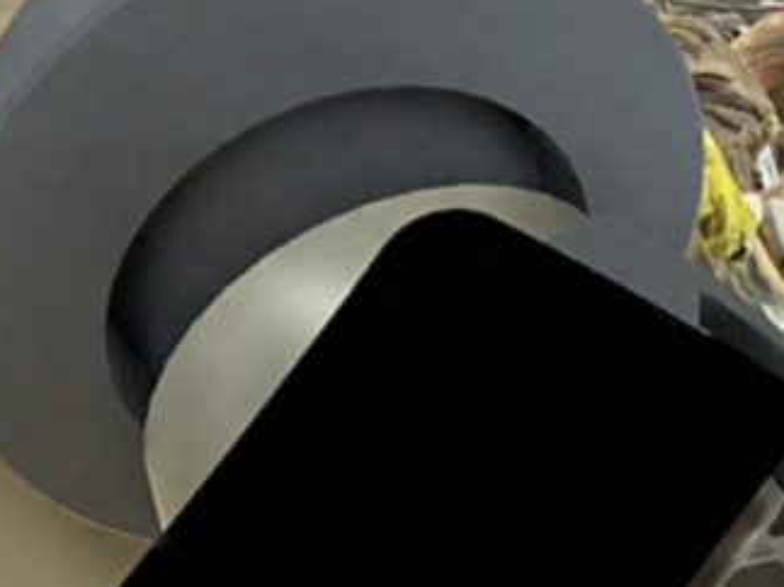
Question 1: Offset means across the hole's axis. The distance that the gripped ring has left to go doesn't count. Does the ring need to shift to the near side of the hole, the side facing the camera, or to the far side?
near

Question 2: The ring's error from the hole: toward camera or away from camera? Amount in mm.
Away from camera, 3 mm.

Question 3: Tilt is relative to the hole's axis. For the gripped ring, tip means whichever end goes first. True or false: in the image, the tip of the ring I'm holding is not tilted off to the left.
False

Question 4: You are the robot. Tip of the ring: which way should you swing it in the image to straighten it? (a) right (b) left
a

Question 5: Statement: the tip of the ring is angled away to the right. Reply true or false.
false
